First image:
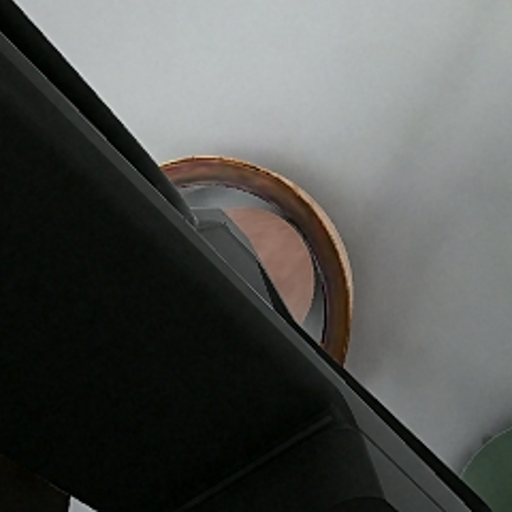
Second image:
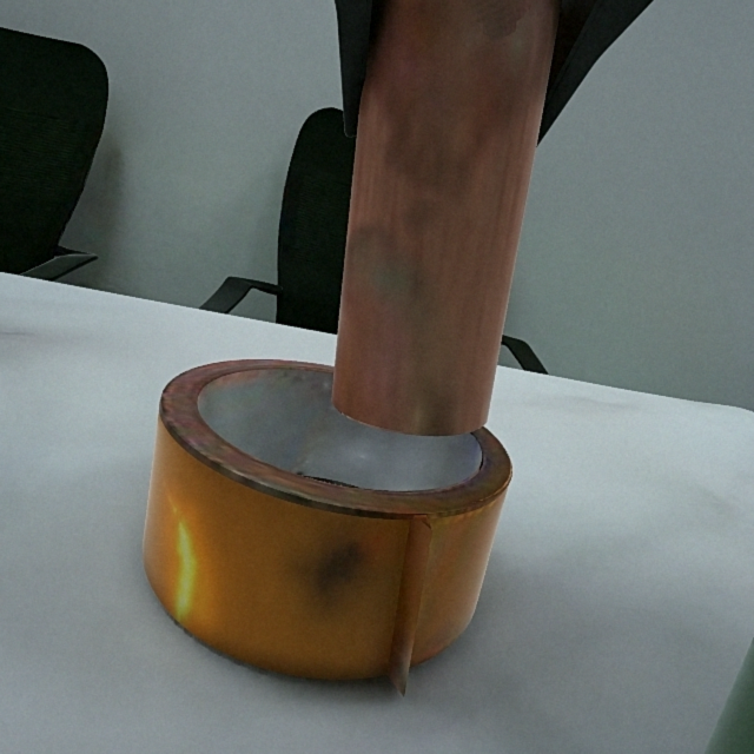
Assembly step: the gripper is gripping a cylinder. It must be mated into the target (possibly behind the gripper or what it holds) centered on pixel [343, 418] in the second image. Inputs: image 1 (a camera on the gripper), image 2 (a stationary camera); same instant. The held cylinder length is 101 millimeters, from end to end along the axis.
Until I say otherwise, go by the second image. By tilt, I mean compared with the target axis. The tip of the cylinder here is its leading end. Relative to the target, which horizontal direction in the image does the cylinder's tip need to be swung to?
Left
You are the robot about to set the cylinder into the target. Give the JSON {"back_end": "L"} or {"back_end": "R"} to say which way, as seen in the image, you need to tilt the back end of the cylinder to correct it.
{"back_end": "R"}
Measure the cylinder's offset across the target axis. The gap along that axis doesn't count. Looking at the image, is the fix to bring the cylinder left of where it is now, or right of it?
The fix is to bring it left.
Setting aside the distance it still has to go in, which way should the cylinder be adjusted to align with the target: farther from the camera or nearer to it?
Nearer
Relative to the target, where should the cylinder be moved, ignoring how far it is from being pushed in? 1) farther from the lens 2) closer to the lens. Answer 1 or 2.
2
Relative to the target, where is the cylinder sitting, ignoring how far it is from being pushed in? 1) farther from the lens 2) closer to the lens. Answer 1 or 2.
1
